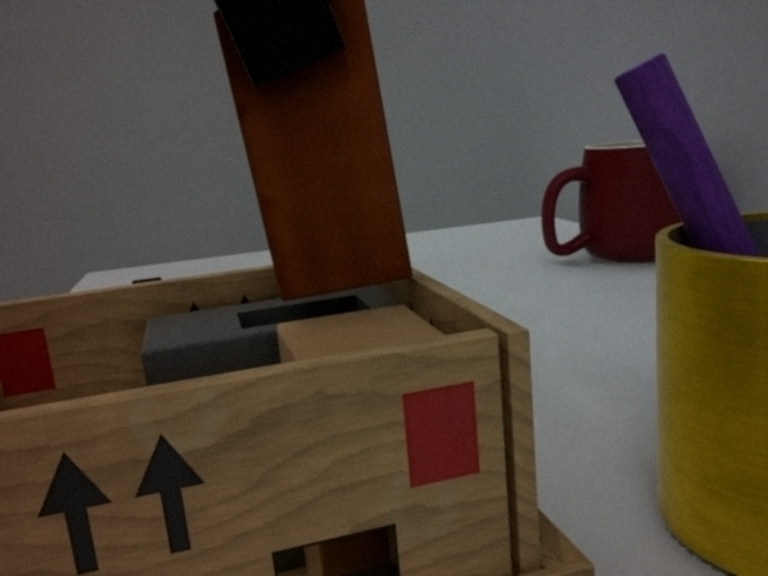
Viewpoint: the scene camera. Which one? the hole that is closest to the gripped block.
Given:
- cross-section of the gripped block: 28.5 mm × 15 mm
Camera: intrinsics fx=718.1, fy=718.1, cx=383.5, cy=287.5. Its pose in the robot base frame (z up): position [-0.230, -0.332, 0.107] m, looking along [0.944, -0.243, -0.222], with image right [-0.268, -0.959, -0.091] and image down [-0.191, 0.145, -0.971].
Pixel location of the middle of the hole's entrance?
(302, 310)
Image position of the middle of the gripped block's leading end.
(347, 280)
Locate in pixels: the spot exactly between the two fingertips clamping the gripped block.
(295, 70)
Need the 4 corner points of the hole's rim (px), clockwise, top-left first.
(236, 312), (355, 294), (371, 308), (241, 329)
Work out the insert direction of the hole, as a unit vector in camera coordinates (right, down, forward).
[0.09, 0.97, 0.22]
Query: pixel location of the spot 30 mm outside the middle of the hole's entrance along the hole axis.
(287, 182)
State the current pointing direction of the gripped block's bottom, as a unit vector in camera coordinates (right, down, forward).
[0.18, 0.93, 0.31]
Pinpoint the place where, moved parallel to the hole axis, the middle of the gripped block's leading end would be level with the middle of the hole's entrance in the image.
(351, 314)
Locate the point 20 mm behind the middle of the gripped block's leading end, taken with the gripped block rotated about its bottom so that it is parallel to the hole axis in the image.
(338, 190)
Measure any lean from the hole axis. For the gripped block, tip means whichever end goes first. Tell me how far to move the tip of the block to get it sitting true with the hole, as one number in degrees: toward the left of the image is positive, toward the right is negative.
6°
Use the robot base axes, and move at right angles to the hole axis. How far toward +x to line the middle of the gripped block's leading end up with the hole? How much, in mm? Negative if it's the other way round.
10.6
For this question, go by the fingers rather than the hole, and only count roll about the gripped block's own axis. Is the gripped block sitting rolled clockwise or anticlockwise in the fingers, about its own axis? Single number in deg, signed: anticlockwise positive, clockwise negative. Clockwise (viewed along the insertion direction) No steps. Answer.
-10
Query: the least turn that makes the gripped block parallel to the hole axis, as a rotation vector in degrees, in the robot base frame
[6, 4, 0]
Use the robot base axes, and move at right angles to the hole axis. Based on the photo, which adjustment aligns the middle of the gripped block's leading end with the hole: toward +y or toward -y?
+y
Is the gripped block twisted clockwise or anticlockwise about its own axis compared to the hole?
Clockwise
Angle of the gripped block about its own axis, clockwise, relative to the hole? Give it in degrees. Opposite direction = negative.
14
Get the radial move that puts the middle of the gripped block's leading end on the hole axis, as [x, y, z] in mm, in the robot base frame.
[10.6, 9.4, 0.0]
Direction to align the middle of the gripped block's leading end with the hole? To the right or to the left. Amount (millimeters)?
11.0 mm left
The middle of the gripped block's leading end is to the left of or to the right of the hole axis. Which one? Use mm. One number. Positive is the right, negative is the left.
11.0
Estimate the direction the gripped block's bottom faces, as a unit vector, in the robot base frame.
[0.07, -0.11, -0.99]
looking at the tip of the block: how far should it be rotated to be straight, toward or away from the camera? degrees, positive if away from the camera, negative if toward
-5°
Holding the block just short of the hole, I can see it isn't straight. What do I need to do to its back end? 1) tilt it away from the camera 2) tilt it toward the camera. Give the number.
1
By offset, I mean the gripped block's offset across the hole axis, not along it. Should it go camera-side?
No.
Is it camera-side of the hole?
Yes.
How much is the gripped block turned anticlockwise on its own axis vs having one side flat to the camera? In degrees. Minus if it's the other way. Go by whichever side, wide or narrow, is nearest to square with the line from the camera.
-4
